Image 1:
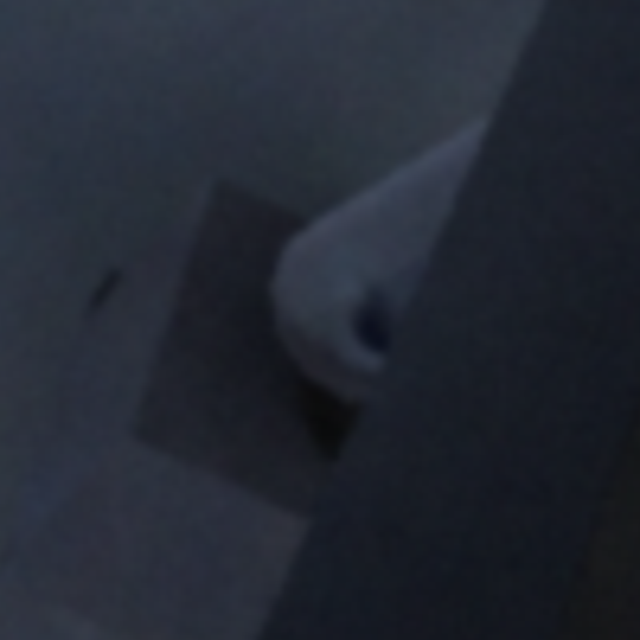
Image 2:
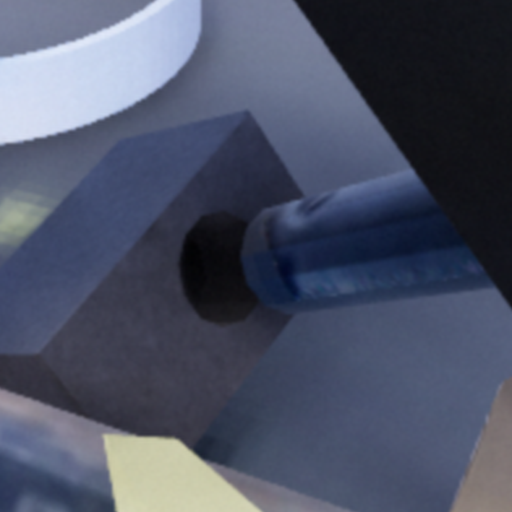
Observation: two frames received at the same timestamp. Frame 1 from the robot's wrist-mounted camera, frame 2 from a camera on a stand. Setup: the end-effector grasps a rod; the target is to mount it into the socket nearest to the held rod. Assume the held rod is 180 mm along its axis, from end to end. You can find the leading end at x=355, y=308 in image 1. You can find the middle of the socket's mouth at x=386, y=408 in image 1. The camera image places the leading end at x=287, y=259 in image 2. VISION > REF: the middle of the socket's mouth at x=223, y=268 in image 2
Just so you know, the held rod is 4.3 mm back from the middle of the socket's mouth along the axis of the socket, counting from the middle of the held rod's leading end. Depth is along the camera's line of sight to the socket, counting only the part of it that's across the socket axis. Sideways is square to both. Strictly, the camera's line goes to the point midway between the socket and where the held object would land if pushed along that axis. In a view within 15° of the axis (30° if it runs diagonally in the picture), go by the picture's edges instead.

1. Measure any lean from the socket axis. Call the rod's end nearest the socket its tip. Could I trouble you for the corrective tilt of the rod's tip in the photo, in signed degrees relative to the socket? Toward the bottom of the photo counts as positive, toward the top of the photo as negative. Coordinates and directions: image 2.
-4°
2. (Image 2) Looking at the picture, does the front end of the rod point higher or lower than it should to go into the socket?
lower
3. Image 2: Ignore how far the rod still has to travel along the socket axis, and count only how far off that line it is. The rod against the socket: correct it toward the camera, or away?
toward the camera
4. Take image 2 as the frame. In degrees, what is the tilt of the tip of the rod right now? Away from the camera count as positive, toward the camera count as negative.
+10°
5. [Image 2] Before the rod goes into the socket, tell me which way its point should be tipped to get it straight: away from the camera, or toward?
Toward
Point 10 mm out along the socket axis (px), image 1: x=452, y=350
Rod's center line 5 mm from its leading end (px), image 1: x=390, y=290
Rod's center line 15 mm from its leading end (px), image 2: x=368, y=242
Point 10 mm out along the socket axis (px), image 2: x=282, y=264
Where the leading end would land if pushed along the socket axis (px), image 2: x=262, y=261
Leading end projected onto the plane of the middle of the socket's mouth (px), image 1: x=328, y=334
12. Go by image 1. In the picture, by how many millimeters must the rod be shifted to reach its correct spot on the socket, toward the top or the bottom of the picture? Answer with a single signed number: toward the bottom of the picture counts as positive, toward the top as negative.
+7 mm
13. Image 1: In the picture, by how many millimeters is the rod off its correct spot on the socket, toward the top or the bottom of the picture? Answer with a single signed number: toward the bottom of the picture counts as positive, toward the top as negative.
-7 mm
